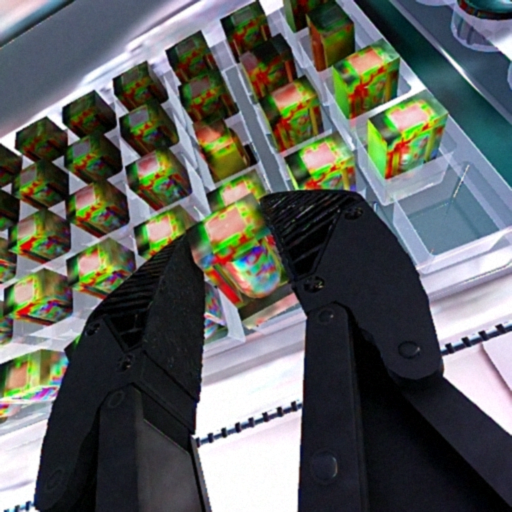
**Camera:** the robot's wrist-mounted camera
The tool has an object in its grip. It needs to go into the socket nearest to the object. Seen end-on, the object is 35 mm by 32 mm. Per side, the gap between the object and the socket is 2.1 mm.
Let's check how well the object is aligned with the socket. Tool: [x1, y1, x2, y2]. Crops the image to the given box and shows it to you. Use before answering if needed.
[160, 180, 380, 400]
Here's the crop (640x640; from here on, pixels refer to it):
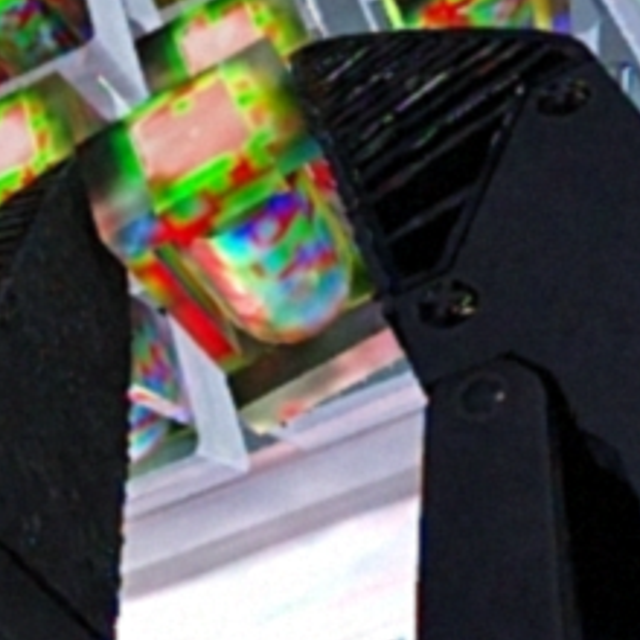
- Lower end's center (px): [318, 321]
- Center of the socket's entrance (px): [315, 293]
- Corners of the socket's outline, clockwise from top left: [190, 241], [381, 160], [459, 353], [244, 436]
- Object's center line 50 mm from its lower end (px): [194, 141]
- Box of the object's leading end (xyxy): [228, 226, 421, 428]
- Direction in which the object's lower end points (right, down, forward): [0.37, 0.57, 0.74]
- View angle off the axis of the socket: 23.7°
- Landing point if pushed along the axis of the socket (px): [326, 330]
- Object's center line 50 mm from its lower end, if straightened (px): [214, 215]
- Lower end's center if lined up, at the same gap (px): [306, 284]

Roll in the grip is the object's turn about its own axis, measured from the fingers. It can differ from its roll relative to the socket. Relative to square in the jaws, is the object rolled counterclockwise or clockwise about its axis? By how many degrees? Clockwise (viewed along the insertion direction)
Counterclockwise, 7.6°

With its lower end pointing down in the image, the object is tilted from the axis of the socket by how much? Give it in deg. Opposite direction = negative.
13.9

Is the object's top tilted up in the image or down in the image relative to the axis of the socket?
Up

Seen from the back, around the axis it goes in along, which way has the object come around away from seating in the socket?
Counterclockwise

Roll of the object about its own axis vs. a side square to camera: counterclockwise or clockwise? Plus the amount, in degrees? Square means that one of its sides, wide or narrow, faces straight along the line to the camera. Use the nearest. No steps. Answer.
Clockwise, 7.0°

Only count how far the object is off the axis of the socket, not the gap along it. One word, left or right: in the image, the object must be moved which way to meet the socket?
left

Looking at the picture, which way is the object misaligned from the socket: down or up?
Down

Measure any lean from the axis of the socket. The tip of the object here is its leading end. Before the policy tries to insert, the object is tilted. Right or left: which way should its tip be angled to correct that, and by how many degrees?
Left, 4.4 degrees
